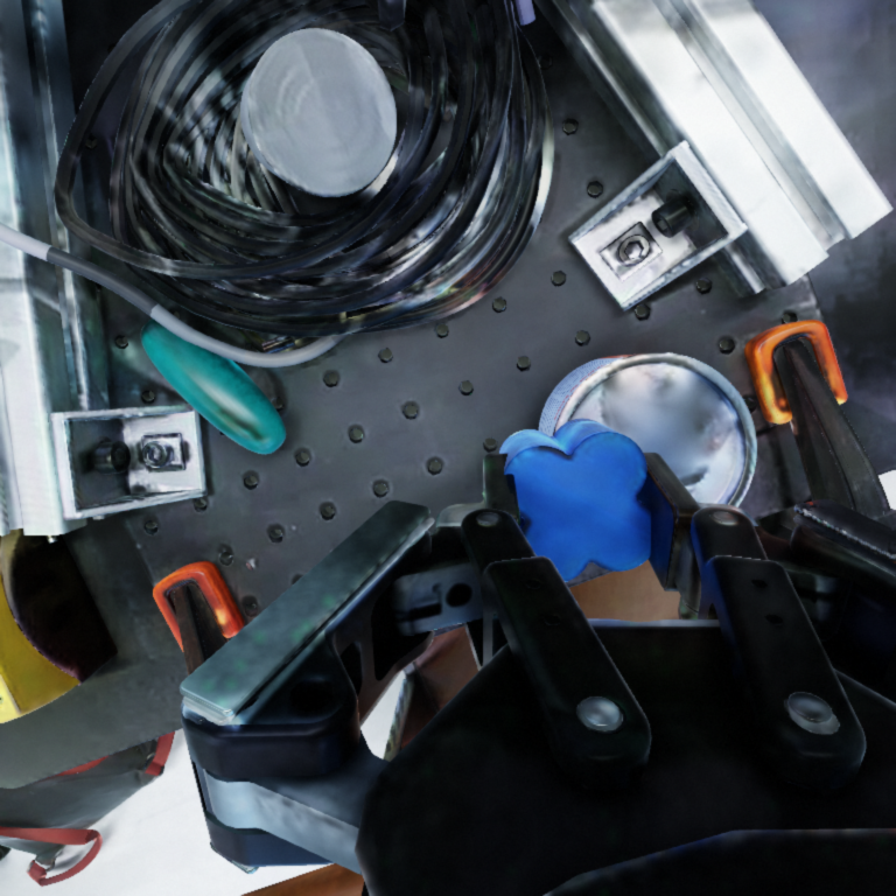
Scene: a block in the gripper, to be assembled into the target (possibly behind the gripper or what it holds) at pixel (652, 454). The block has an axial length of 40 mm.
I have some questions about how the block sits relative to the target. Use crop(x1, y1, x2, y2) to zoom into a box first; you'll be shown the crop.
crop(290, 230, 820, 760)
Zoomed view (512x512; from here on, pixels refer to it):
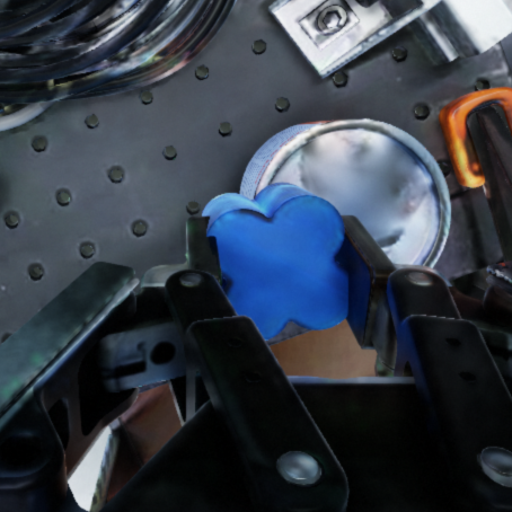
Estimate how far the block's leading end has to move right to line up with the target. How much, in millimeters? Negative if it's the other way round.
29.3
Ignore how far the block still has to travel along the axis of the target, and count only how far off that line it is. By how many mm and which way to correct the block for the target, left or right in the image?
29.3 mm right
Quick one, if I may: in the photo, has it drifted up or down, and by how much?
Down, 8.3 mm
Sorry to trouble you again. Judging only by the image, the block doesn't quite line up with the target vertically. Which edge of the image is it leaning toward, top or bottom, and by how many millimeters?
Bottom, 8.3 mm
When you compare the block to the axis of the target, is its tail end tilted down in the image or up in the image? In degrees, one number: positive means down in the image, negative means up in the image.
0
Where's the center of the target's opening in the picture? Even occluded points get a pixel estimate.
(349,217)
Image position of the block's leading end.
(260,241)
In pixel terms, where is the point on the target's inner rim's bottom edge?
(345,301)
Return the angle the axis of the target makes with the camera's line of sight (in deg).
18°
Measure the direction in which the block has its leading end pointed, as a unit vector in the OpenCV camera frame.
[0.05, -0.14, 0.99]
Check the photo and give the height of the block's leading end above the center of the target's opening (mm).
1.8 mm
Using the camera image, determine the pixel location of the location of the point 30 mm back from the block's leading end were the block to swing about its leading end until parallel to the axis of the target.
(274,262)
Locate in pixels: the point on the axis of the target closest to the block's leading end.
(351,218)
